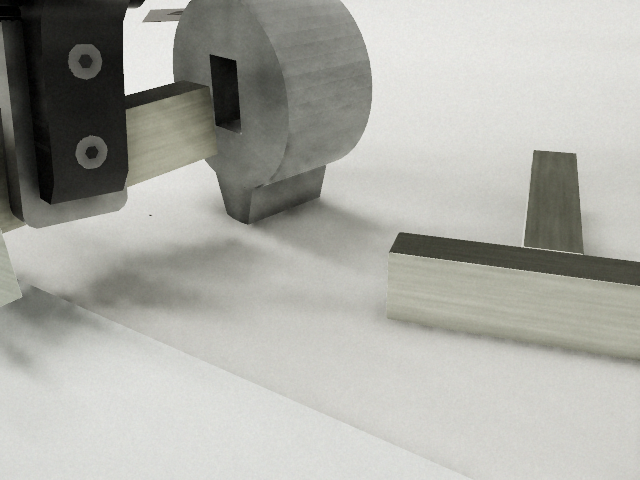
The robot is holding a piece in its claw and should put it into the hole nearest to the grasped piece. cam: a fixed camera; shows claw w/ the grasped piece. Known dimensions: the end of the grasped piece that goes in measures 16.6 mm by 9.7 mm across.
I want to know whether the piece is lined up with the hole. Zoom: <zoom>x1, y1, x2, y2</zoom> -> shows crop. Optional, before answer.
<zoom>90, 20, 300, 230</zoom>
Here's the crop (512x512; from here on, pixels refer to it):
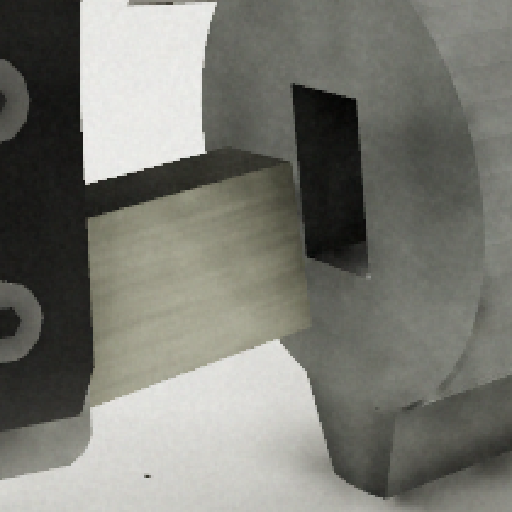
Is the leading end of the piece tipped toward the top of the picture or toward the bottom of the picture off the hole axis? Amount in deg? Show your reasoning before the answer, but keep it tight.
Leading end at (272, 236)
20 mm back along its center line: (96, 292)
If it were straight, that would be at (87, 281)
The difference has a component of 12.4 px toward the bottom of the picture
At about 11.33 px/mm, that's 12.4 / 11.33 = 1.1 mm
Its rear end leans asin(1.1 / 20) = 3° that way, so its leading end points toward the top of the picture
Answer: Up, 3°
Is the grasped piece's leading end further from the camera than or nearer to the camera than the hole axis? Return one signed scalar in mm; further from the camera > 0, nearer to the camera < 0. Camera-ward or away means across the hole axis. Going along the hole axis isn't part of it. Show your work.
Leading end at (272, 236), hole at (330, 181)
Gap along the axis ≈ 7.3 mm
Pushed straight in, it lands at (333, 221)
Its miss has a component of 7.3 px further from the camera
Scale that way ≈ 5.47 px/mm
Offset = 7.3 / 5.47 = 1.3 mm
Answer: 1.3
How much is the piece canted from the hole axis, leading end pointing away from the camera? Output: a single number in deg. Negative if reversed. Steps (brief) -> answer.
Leading end at (272, 236)
20 mm back along its center line: (96, 292)
If it were straight, that would be at (87, 281)
The difference has a component of 4.9 px nearer to the camera
At about 4.72 px/mm, that's 4.9 / 4.72 = 1.0 mm
Its rear end leans asin(1.0 / 20) = 3° that way, so its leading end points further from the camera
Answer: 3
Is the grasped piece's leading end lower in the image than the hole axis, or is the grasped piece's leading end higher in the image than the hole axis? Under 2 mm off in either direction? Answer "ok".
Lower
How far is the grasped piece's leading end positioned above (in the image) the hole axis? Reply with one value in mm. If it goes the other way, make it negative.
-3.9
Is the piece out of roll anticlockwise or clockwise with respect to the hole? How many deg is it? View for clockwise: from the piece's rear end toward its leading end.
0°
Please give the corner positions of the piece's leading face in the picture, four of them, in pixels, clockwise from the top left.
(231, 145), (293, 160), (313, 326), (254, 305)
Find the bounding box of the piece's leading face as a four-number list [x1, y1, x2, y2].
[231, 145, 313, 326]
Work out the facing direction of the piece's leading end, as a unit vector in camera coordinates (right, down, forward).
[0.68, -0.38, 0.63]
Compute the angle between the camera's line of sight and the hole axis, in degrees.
57°
